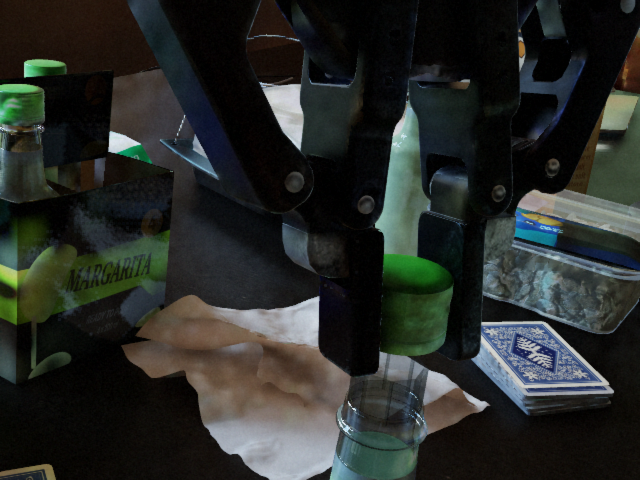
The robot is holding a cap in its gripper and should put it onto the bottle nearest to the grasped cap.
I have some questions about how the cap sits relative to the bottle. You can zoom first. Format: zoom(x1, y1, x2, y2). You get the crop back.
zoom(300, 250, 510, 460)
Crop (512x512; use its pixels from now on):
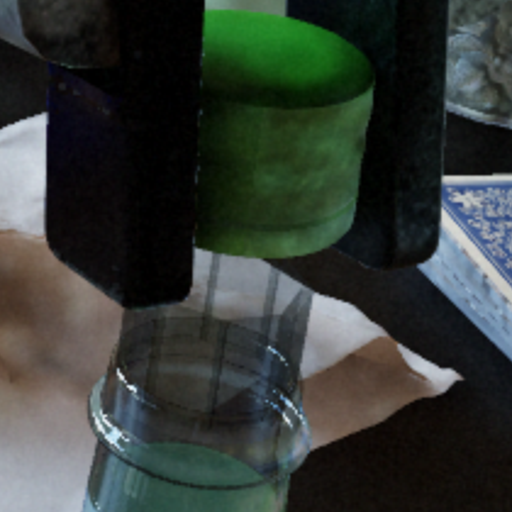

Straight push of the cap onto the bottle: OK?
Yes. It's lined up and straight, so slide it straight on.
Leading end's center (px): (236, 201)
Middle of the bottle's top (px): (221, 278)
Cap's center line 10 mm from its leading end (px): (248, 119)
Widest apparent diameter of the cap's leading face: 235 px
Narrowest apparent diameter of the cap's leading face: 106 px
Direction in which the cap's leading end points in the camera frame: [-0.10, 0.93, 0.36]
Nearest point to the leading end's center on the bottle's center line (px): (234, 201)
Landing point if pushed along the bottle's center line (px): (223, 278)
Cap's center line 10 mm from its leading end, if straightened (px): (249, 118)
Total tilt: 1°
